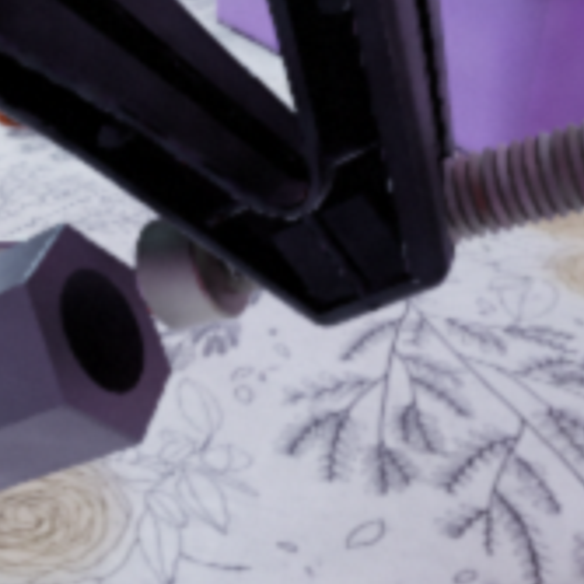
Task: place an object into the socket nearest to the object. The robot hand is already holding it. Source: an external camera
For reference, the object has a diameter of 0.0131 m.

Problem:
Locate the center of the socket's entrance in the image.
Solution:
(103, 330)
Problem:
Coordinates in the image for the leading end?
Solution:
(164, 275)
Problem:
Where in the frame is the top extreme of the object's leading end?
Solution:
(147, 221)
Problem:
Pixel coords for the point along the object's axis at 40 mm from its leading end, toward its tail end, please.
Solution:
(524, 182)
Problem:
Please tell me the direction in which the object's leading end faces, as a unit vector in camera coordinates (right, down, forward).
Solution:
[-0.79, 0.22, 0.58]
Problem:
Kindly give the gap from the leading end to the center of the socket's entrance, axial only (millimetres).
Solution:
8.2 mm
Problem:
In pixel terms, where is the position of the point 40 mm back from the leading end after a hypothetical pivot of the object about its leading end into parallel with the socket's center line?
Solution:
(508, 125)
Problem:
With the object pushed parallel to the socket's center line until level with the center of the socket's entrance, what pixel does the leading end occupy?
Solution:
(108, 299)
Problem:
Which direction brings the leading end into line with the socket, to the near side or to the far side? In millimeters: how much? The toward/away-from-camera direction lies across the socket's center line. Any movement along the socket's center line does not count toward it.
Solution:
Near side, 3.6 mm
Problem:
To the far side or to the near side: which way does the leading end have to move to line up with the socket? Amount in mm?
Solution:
Near side, 3.6 mm
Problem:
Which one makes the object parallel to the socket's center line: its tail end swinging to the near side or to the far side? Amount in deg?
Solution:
Far side, 3°
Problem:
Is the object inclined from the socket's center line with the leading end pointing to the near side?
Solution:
No
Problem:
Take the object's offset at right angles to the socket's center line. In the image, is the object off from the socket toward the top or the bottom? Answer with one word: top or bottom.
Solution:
top
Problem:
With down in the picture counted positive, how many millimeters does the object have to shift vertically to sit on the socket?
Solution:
3.0 mm
